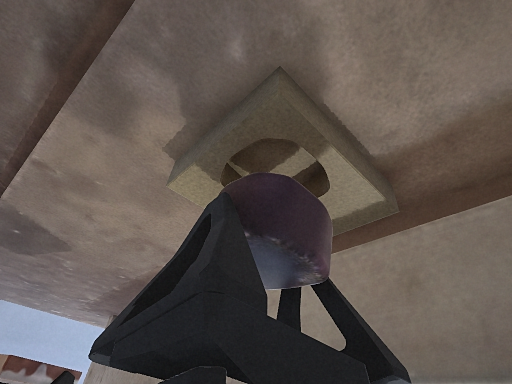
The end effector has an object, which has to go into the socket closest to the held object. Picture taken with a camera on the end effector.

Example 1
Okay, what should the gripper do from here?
Swing the object's tail end 8° right, pivoting on its leading end. Move the object 0.5 mm farther from the camera. Then slide it straight in.
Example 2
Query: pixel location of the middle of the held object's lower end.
(272, 211)
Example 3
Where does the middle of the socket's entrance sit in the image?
(273, 183)
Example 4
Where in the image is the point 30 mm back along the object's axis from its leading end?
(261, 257)
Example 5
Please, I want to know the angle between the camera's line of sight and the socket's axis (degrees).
48°
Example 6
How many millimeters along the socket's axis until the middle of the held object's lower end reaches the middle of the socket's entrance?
22.6 mm
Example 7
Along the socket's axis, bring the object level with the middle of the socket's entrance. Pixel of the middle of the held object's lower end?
(274, 183)
